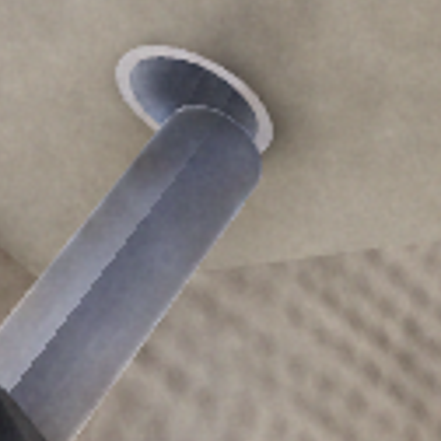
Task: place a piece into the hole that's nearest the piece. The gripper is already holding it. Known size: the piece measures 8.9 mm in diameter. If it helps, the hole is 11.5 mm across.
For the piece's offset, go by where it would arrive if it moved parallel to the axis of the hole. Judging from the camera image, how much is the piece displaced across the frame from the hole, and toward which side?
3.5 mm toward the right
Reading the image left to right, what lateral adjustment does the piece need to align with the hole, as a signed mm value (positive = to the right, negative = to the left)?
-3.5 mm
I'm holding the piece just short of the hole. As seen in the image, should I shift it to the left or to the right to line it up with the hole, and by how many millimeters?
To the left, 3.5 mm
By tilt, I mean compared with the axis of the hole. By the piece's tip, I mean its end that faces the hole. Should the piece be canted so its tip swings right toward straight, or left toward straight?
Left
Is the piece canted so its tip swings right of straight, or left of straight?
Right
